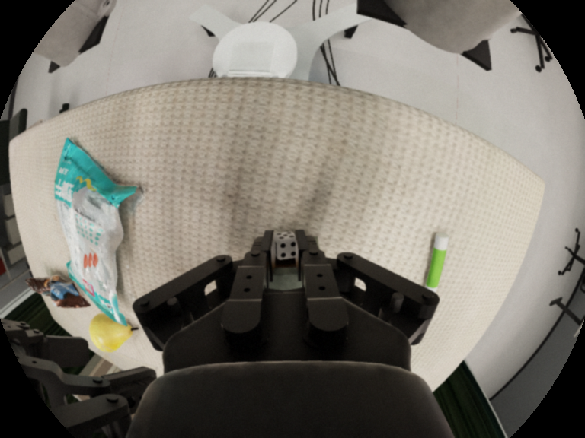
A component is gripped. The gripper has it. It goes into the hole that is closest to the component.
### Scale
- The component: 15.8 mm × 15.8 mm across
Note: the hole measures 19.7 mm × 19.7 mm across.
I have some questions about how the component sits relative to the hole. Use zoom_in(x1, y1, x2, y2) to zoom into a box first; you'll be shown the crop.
zoom_in(240, 200, 340, 300)
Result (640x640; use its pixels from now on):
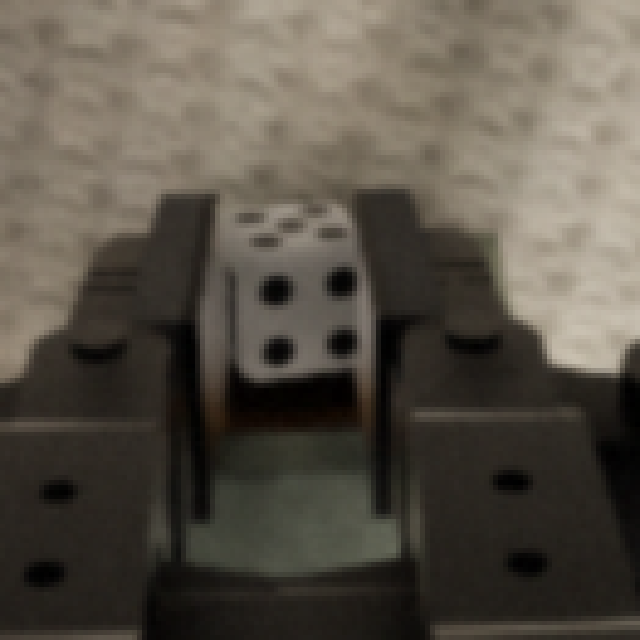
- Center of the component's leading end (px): (294, 350)
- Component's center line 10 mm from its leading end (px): (292, 272)
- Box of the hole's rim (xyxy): [200, 341, 378, 428]
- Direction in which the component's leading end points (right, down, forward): [0.01, 0.95, 0.30]
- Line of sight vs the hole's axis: 62°
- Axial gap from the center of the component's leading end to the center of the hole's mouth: 4 mm
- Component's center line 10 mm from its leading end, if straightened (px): (286, 272)
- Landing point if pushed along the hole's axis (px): (297, 381)
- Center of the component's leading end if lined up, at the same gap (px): (290, 352)

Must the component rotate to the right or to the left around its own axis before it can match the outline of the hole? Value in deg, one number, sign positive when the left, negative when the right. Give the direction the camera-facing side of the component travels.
18

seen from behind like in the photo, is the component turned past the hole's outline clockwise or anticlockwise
anticlockwise

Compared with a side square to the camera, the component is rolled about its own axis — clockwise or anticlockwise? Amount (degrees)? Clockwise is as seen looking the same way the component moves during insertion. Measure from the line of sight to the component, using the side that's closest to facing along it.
14° anticlockwise

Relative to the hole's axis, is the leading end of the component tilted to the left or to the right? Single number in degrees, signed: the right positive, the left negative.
-4

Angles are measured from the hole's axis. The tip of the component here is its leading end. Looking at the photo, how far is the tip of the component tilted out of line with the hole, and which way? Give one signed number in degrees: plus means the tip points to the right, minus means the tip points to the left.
-4°

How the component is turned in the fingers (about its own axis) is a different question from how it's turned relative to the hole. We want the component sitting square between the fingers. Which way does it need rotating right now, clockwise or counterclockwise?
It needs rotating clockwise, by 14°.

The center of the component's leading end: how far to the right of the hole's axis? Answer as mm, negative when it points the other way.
0
